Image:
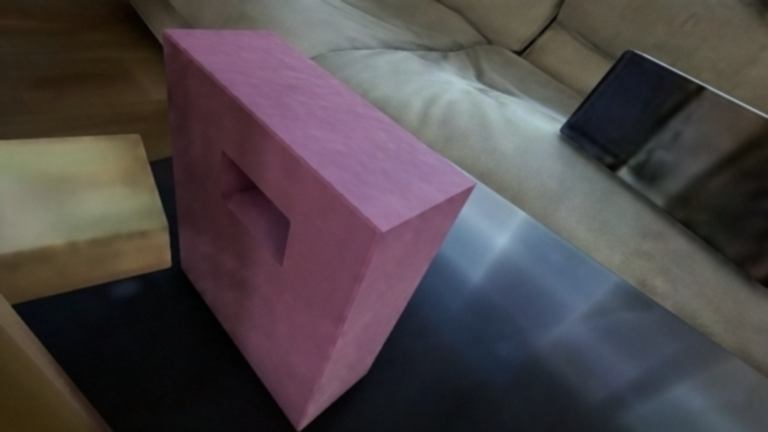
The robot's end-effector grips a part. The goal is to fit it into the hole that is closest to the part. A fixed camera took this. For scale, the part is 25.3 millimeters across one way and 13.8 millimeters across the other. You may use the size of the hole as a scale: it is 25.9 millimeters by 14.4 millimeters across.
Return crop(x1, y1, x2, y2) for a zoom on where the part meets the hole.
crop(0, 0, 390, 390)
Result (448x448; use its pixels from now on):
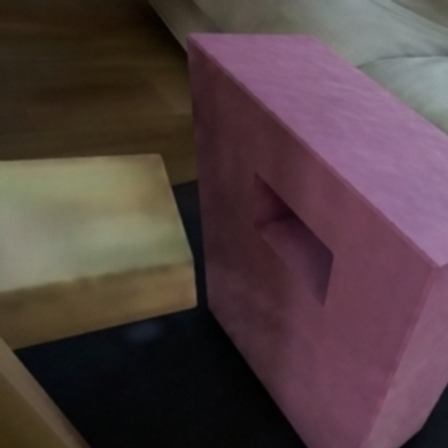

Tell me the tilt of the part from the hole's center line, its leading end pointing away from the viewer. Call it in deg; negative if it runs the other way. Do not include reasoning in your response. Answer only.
-9

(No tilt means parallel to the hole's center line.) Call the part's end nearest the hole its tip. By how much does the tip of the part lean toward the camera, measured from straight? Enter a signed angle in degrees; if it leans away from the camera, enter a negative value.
9°

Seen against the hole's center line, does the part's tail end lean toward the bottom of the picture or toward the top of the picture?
Up

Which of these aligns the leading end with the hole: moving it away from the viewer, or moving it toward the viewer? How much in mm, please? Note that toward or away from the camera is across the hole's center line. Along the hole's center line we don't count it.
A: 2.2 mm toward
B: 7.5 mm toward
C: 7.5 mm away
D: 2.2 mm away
B

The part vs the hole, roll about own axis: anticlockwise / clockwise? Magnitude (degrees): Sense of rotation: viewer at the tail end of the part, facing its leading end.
Clockwise, 6 deg

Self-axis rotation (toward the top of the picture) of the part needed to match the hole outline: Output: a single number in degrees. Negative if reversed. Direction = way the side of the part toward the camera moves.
6

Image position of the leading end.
(179, 229)

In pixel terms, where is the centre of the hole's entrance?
(289, 238)

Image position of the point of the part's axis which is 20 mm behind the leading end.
(25, 250)

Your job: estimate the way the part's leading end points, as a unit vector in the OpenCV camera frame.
[0.79, -0.18, 0.58]

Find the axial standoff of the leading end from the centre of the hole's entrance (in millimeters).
15.1 mm

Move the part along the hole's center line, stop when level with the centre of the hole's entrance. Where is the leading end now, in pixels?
(260, 207)
